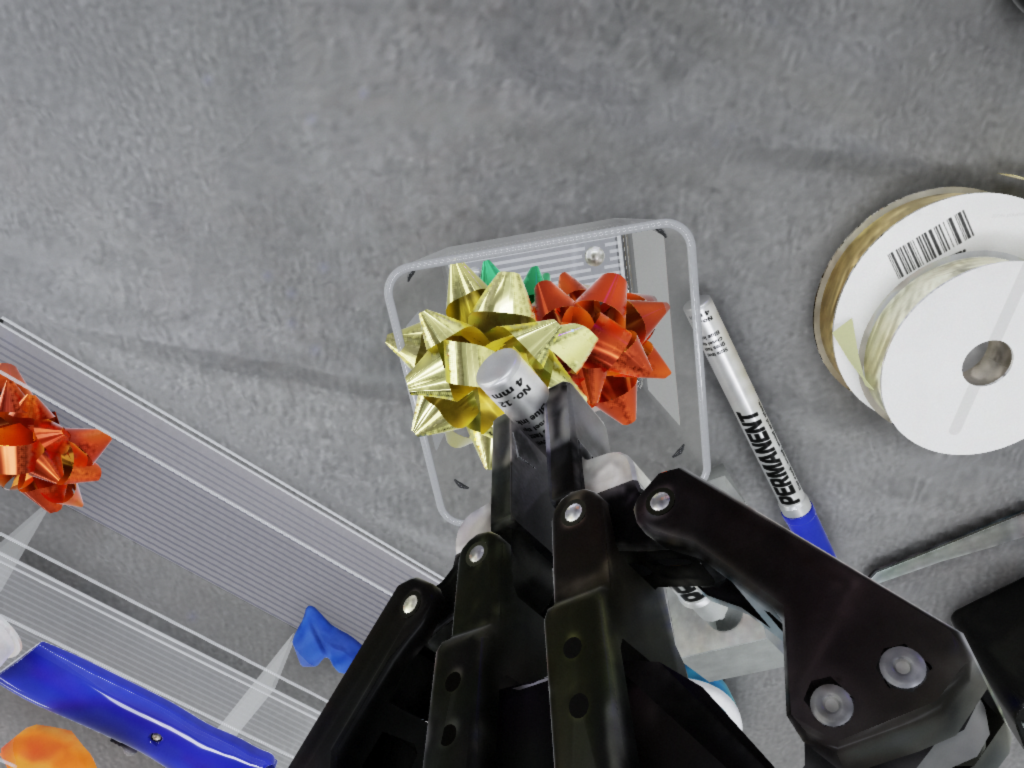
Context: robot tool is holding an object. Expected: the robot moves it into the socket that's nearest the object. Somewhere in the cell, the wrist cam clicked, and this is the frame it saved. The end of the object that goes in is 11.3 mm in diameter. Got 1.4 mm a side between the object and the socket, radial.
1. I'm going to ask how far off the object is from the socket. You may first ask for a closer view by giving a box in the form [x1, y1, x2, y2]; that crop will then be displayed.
[690, 570, 800, 680]
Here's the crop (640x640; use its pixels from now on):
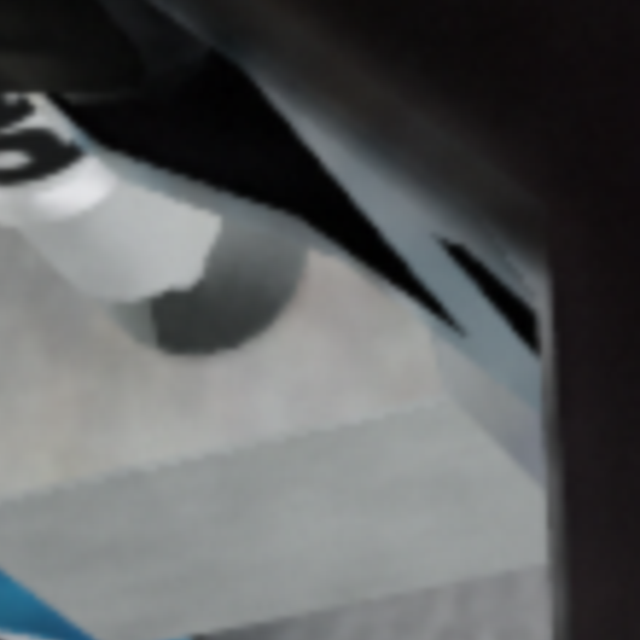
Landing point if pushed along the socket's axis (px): (213, 296)
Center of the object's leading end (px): (187, 272)
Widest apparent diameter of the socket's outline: 230 px
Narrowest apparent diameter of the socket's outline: 223 px
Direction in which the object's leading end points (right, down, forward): [0.57, 0.63, 0.53]
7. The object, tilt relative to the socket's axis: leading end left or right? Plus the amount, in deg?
2 deg right
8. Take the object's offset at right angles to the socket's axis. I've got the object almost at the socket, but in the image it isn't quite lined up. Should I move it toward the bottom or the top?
top
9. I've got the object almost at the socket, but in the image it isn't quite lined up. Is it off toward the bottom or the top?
bottom
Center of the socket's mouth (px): (193, 239)
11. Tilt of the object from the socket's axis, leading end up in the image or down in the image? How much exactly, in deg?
7 deg down
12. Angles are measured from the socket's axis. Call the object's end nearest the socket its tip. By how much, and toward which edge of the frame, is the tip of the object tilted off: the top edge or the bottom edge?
7° toward the bottom edge
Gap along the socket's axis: 4.5 mm
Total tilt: 7 deg
